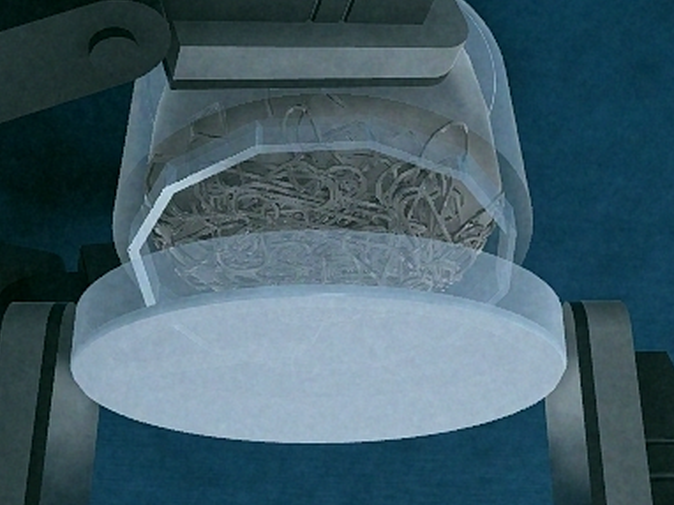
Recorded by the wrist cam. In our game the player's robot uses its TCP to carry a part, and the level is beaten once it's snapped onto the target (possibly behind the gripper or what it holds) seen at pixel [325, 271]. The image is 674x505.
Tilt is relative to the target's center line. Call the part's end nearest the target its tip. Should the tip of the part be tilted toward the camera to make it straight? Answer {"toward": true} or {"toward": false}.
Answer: {"toward": false}
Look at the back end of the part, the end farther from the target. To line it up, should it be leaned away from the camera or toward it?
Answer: Toward it
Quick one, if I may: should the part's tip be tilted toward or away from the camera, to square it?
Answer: Away
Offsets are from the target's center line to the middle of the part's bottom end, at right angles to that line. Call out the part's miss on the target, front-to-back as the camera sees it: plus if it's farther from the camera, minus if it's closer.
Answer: -6 mm
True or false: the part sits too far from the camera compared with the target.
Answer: False
